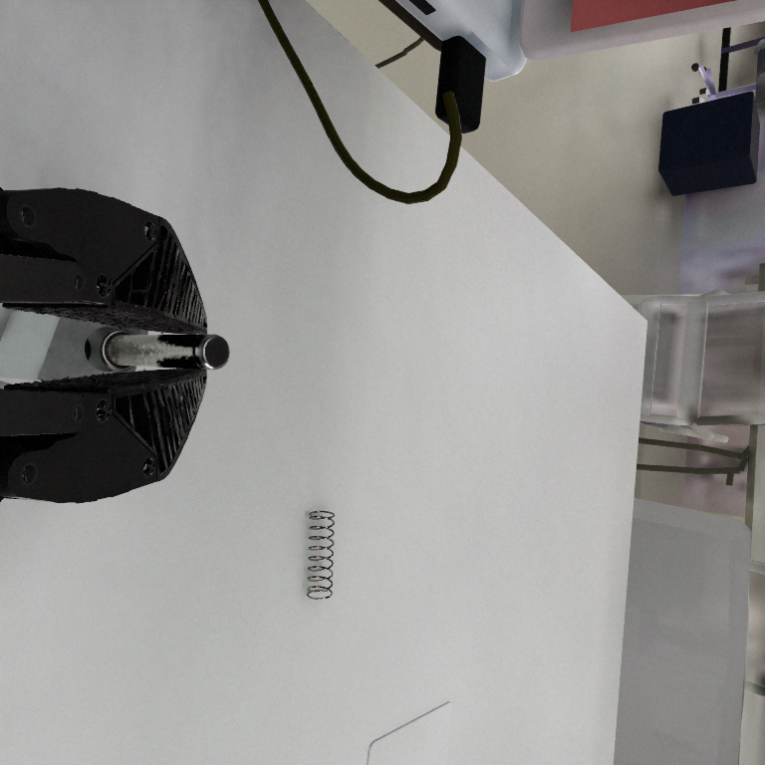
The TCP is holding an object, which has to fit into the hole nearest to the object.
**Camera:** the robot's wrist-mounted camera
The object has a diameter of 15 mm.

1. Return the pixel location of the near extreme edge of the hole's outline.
(84, 349)
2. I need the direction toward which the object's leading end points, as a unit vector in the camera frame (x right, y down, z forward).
[-0.79, -0.05, 0.62]
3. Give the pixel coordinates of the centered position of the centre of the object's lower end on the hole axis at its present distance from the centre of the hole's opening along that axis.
(108, 349)
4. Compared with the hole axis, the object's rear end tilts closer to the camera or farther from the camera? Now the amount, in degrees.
Farther, 1°
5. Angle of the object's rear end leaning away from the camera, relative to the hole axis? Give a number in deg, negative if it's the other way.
1
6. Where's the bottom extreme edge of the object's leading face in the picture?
(119, 371)
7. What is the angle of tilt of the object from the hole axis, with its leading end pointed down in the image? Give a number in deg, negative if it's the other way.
-1
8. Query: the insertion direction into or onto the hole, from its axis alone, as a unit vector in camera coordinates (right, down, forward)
[-0.78, -0.03, 0.62]
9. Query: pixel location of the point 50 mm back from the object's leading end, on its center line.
(201, 351)
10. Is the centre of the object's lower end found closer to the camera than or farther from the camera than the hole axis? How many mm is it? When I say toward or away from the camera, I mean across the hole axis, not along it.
Farther, 4 mm
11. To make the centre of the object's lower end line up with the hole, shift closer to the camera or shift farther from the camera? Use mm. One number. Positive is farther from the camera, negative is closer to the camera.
-4
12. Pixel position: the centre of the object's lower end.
(119, 350)
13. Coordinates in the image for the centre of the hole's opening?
(107, 349)
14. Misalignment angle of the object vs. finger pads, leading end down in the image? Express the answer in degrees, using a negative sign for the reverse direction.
0
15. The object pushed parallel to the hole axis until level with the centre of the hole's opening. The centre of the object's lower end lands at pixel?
(117, 350)
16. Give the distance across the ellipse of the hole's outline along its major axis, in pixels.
45 px
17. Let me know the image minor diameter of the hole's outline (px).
44 px
